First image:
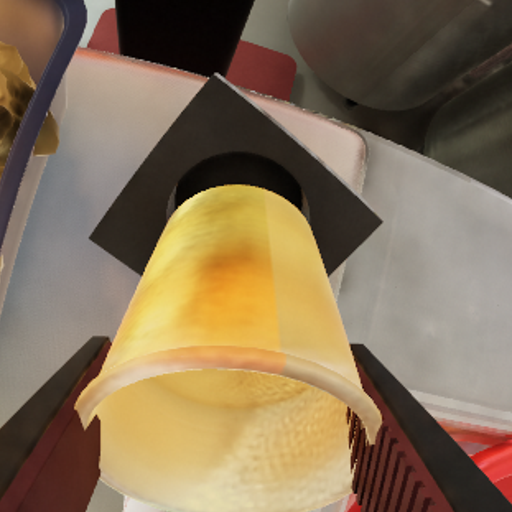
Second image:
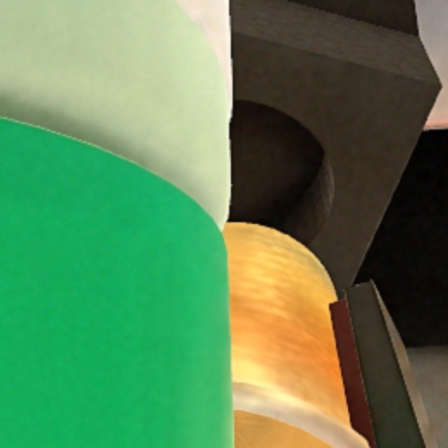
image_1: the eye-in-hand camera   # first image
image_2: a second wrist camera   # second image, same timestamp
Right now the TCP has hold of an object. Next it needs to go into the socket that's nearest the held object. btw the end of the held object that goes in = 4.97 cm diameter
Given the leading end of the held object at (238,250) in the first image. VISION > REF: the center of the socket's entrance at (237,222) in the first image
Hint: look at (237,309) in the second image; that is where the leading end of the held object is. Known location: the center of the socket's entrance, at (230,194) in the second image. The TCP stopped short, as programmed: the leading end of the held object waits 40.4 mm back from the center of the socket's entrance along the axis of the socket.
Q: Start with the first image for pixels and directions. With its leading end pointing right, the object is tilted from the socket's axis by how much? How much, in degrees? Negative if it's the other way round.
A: 1
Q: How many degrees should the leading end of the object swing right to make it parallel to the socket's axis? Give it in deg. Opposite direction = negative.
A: -1
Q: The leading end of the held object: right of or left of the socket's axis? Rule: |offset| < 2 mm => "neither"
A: neither
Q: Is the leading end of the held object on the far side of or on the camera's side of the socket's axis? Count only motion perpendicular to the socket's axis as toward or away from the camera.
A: Camera's side
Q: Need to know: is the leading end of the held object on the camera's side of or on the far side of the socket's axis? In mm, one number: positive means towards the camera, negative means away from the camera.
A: 5
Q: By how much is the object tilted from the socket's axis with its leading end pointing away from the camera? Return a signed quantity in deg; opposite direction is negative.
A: -12
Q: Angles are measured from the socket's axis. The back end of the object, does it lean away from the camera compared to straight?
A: Yes
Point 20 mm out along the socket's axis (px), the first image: (237,241)
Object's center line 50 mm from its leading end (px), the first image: (231,379)
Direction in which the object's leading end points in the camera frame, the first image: [0.05, -0.67, 0.74]
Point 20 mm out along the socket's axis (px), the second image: (230,239)
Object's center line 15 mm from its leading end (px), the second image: (233,345)
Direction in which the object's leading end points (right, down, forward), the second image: [0.01, -0.47, 0.88]
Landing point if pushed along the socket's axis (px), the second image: (237,209)
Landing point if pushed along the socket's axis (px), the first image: (239,210)
